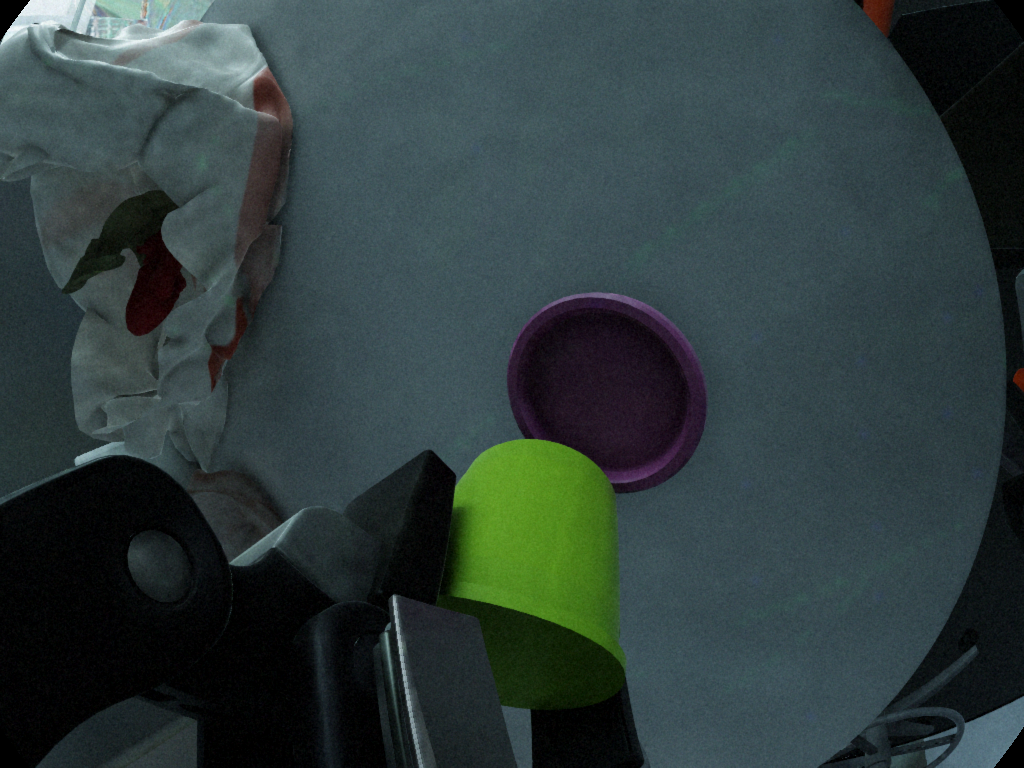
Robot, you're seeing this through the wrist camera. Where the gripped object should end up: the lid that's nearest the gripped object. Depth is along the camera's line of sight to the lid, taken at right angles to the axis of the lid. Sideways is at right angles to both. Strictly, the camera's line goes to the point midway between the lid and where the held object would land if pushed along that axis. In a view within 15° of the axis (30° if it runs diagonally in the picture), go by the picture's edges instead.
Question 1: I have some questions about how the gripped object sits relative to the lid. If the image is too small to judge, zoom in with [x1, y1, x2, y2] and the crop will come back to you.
[310, 230, 840, 760]
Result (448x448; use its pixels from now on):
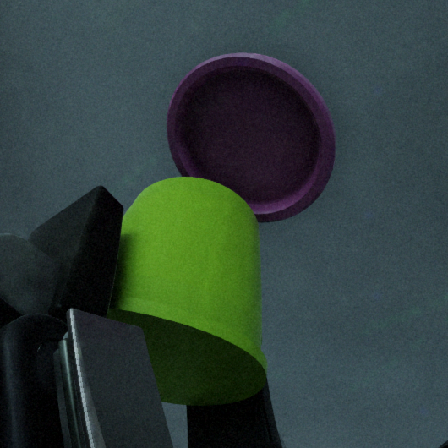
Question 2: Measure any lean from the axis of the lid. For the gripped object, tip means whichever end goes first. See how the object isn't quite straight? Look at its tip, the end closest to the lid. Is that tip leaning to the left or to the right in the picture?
Left
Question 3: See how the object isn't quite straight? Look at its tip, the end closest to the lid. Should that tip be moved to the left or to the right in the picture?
Right
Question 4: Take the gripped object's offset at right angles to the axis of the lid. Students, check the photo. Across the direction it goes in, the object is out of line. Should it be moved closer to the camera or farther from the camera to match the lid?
Closer
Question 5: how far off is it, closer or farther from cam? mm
farther, 25.7 mm
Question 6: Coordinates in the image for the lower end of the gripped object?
[195, 224]
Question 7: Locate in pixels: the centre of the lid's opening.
[244, 143]
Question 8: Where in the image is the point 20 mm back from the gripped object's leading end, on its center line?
[183, 277]
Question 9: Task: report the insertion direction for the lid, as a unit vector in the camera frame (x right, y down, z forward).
[0.48, -0.24, 0.84]
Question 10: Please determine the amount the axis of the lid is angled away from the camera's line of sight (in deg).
24°
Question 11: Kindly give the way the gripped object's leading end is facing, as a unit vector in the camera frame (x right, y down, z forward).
[0.20, -0.47, 0.86]
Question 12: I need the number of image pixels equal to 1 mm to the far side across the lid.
3.3
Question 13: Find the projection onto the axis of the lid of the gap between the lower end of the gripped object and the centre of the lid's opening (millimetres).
8.0 mm
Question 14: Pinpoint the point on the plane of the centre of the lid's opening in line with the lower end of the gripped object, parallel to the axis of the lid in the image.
[206, 213]
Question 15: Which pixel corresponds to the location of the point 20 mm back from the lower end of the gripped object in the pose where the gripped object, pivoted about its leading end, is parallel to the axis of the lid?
[160, 260]
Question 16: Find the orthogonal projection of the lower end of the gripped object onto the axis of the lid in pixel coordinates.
[234, 151]
